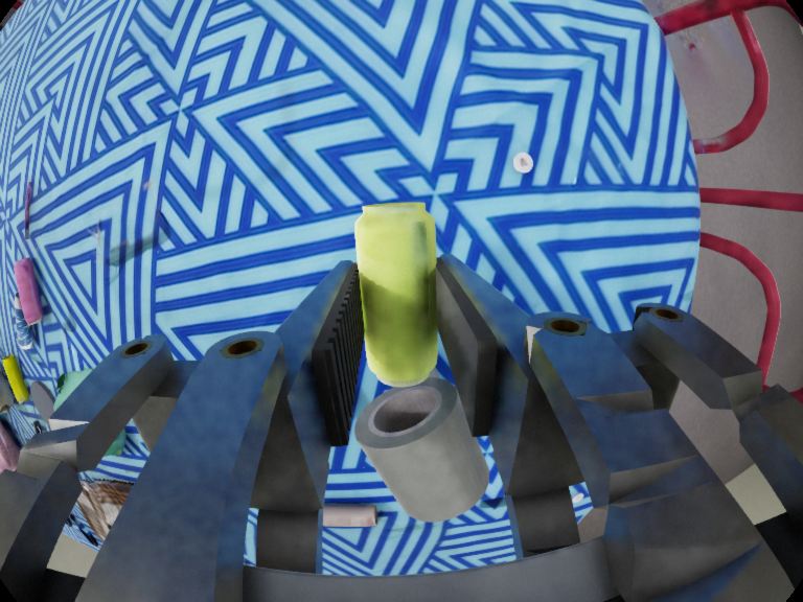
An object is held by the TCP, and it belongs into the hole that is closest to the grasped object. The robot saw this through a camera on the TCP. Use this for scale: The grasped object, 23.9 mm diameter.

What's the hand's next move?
Tilt the object's rear end 18° left and 8° to the far side, pivoting on its leading end. Move the object 5.5 mm left and 1.6 mm to the far side. Then push it straight in.
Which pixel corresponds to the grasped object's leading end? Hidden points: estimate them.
x=403, y=372
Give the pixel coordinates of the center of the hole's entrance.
x=404, y=409
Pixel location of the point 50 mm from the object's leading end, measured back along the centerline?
x=394, y=224
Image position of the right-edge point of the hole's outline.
x=434, y=394
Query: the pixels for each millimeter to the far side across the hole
1.4
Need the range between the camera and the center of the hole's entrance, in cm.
12.5 cm
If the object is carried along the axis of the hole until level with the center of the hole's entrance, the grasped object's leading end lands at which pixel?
x=418, y=405
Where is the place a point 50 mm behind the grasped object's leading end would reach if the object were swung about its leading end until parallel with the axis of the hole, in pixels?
x=340, y=236
